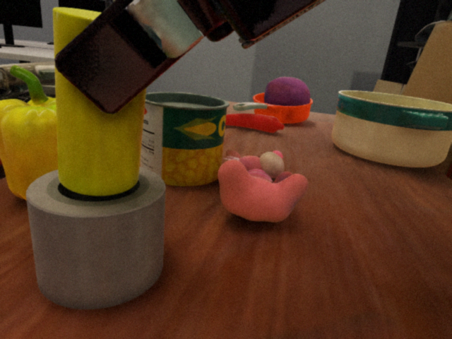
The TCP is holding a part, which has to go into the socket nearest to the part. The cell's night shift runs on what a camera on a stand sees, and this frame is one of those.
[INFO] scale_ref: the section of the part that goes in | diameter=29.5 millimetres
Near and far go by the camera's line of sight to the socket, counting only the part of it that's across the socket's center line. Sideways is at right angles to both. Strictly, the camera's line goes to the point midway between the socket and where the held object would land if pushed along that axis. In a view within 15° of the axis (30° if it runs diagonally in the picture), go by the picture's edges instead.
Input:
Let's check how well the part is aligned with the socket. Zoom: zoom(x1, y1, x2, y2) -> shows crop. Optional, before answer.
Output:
zoom(30, 70, 180, 220)
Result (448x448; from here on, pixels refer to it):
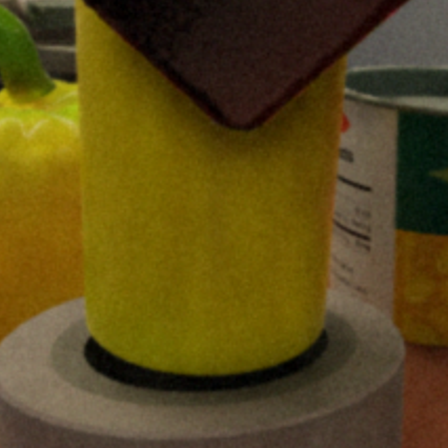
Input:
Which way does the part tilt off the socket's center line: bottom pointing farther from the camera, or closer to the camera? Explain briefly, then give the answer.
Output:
Bottom at (209, 316)
20 mm back along its center line: (213, 176)
If it were straight, that would be at (203, 169)
The difference has a component of 5.3 px closer to the camera
At about 1.99 px/mm, that's 5.3 / 1.99 = 2.7 mm
Its rear end leans asin(2.7 / 20) = 8° that way, so its bottom points farther from the camera
Answer: Farther
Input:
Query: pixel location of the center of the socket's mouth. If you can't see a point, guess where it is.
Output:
(211, 340)
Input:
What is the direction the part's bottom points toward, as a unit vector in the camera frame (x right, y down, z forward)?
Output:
[-0.19, 0.88, 0.44]
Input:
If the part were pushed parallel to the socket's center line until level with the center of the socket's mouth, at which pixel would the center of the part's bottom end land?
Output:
(210, 341)
